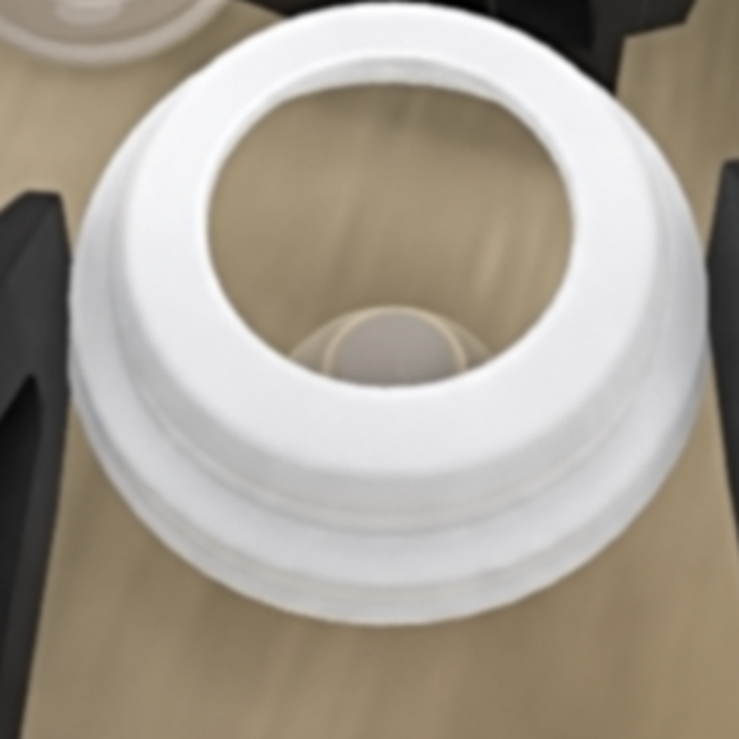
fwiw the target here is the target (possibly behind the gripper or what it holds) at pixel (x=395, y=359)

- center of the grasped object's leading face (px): [387, 322]
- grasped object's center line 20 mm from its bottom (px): [390, 234]
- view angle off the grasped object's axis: 19°
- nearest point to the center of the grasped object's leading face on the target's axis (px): [396, 341]
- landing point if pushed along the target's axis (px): [387, 341]

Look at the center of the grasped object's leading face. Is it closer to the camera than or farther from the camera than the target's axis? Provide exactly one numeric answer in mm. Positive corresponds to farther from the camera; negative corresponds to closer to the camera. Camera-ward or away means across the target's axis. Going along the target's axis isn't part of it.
1.7

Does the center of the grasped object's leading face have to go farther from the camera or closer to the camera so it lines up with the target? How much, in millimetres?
closer, 1.7 mm

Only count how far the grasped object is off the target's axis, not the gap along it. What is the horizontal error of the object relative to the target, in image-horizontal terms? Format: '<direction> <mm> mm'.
left 0.8 mm
